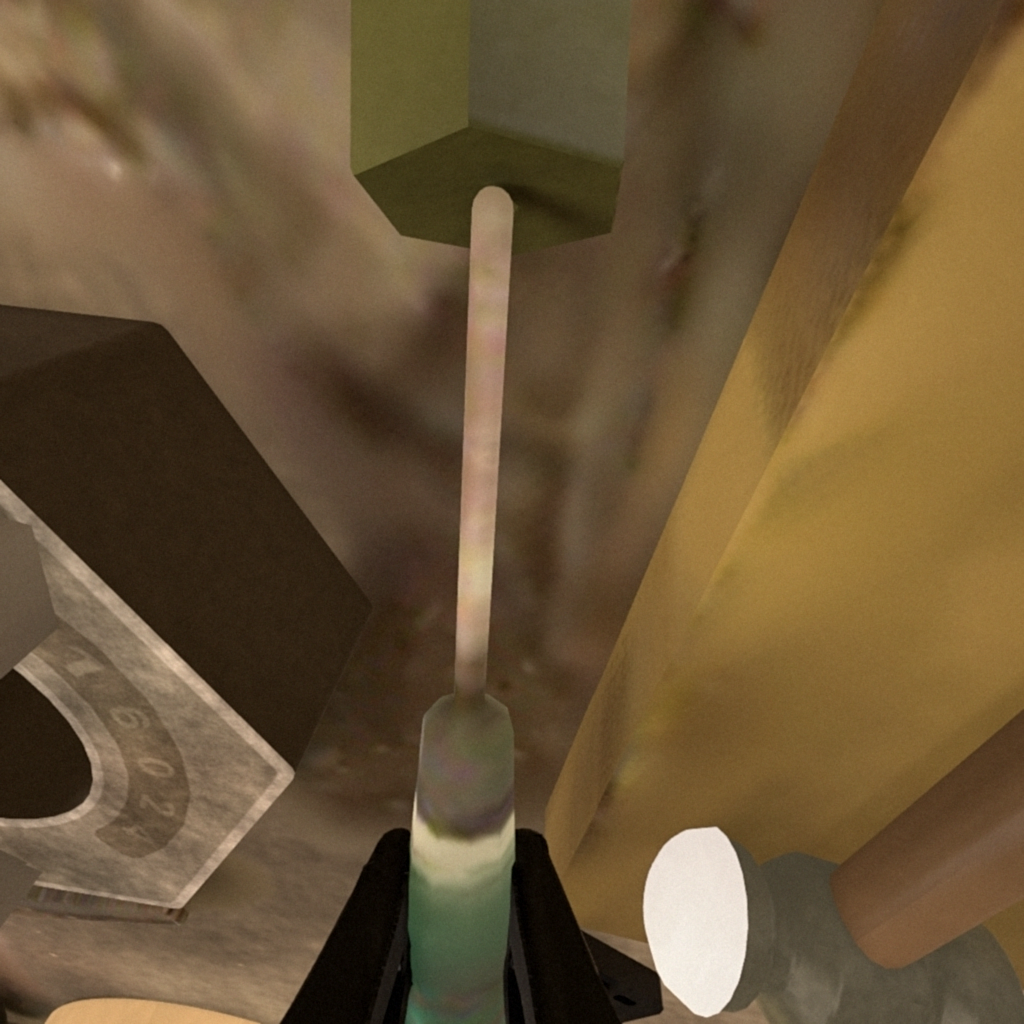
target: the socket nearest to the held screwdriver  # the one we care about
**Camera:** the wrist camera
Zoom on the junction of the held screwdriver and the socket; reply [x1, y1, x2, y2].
[140, 30, 660, 550]
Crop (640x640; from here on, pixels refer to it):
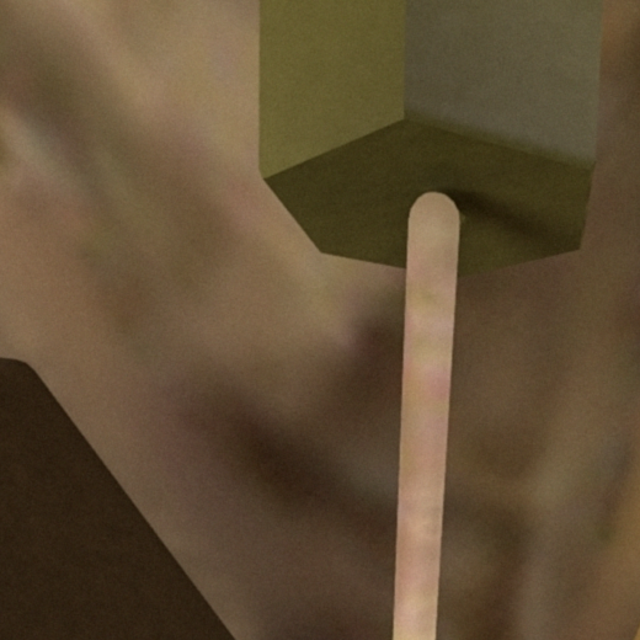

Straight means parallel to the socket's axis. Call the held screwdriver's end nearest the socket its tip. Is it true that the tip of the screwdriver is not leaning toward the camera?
No

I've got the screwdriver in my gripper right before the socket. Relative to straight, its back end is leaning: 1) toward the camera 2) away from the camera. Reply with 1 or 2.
2

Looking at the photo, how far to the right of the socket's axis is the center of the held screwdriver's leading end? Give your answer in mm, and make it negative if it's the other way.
0

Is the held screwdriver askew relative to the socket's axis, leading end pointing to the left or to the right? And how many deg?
Right, 1 degree

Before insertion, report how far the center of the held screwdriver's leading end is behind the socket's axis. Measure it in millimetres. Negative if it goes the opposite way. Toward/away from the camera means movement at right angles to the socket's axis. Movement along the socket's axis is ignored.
-6
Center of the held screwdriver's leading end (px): x=435, y=192
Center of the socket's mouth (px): x=436, y=217
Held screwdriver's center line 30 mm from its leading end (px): x=417, y=565

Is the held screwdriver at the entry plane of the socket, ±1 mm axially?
Yes
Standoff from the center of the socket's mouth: 1 mm
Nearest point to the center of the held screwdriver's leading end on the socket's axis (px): x=436, y=224
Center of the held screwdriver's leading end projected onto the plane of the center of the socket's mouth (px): x=435, y=185
